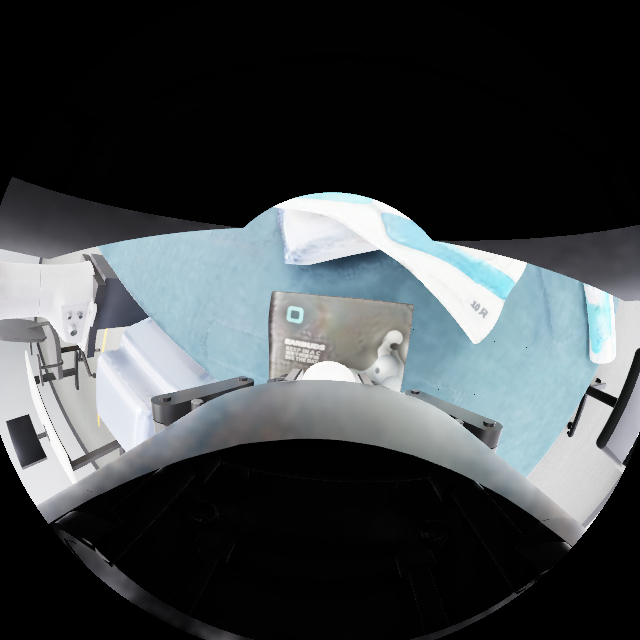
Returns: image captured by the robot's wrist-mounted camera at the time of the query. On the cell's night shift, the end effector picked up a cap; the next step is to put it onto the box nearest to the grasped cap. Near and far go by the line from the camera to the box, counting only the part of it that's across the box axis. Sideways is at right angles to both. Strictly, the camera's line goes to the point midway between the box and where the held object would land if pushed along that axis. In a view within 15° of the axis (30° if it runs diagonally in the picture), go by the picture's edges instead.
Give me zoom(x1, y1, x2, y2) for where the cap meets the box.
zoom(180, 200, 500, 520)
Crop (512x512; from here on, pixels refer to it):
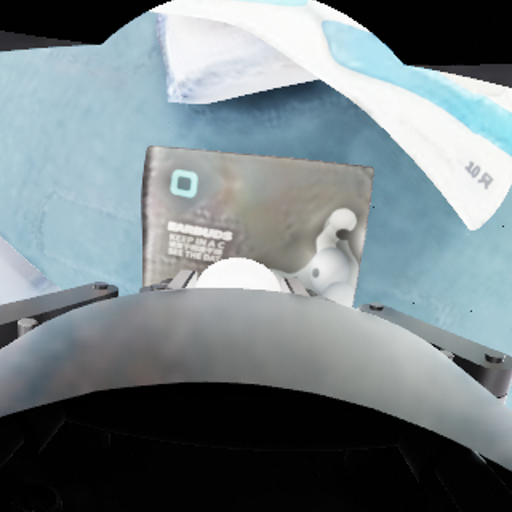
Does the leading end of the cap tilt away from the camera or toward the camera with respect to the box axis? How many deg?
toward, 5.0°
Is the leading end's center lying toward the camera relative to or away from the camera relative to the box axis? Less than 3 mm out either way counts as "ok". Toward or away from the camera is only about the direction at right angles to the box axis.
away
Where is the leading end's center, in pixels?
(237,297)
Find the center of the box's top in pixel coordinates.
(243,261)
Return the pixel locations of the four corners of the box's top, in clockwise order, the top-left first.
(144,142), (375,166), (338,371), (133,333)
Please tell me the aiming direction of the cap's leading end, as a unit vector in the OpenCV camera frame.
[0.07, -0.24, 0.97]
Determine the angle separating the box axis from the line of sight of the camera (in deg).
17.1°
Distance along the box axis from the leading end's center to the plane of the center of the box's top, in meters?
Unclear at this size: about 0.007 to 0.026 m. A closer look would settle it.
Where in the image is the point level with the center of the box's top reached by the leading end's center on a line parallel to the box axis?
(241,290)
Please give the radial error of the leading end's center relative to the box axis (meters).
0.014 m
